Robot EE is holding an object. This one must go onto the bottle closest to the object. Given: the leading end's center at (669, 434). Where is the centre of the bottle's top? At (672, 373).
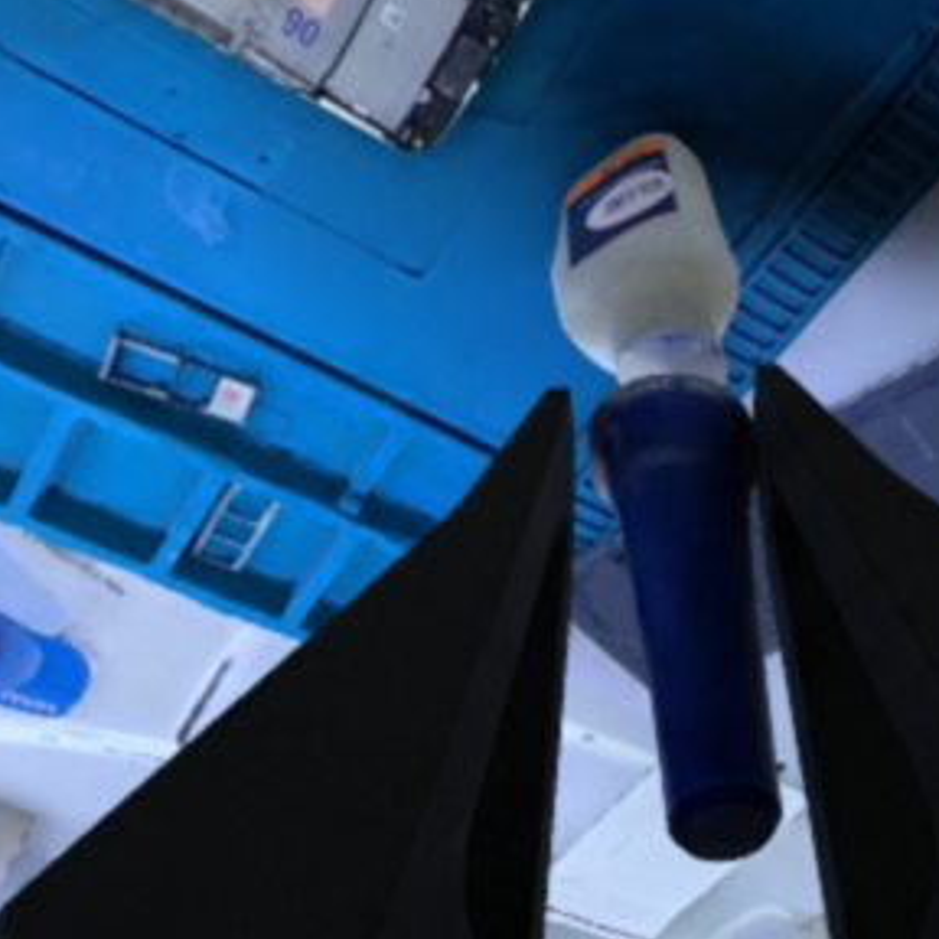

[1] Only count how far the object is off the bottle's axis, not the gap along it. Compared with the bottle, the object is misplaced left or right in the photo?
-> Left

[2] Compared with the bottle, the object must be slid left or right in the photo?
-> Right

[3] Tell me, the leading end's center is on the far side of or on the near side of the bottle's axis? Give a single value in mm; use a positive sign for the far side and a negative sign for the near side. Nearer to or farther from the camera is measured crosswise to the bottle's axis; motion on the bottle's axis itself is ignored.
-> -4.6

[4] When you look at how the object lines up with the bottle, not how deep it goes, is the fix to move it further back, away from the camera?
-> Yes

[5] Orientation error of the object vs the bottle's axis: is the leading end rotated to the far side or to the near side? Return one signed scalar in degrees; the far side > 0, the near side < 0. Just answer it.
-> 0

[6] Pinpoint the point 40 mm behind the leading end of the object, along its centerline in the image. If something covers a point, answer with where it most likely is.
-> (715, 732)

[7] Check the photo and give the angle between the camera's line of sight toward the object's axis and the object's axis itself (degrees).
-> 41°

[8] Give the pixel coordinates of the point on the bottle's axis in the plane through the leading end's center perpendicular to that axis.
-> (684, 459)

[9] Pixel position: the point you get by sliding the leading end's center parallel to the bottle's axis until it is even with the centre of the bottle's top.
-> (658, 351)
